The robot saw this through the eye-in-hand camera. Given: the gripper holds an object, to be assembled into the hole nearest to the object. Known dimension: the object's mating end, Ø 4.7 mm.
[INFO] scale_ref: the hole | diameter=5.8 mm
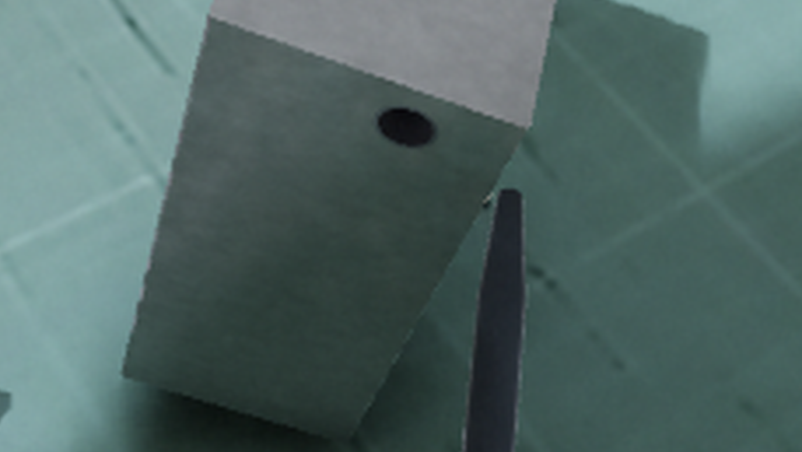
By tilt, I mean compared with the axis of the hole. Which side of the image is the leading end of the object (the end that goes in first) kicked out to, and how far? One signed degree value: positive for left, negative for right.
5°

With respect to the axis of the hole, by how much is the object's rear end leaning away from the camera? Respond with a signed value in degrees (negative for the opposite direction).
1

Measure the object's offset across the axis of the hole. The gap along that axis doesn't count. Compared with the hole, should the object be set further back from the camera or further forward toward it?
Further back

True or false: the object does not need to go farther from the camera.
False

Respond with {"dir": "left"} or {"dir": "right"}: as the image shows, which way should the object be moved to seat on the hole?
{"dir": "left"}

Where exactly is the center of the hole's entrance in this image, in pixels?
[405, 127]

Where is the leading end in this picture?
[510, 196]

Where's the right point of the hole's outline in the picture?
[433, 134]

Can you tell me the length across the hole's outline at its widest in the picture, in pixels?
58 px

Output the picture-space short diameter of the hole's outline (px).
35 px

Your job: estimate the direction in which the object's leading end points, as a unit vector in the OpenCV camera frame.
[0.06, -0.85, 0.52]

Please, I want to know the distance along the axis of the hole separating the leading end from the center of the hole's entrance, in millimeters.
8.2 mm

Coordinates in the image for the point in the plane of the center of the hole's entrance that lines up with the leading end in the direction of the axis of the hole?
[523, 132]

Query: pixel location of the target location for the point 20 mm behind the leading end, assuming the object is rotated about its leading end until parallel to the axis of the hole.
[475, 368]
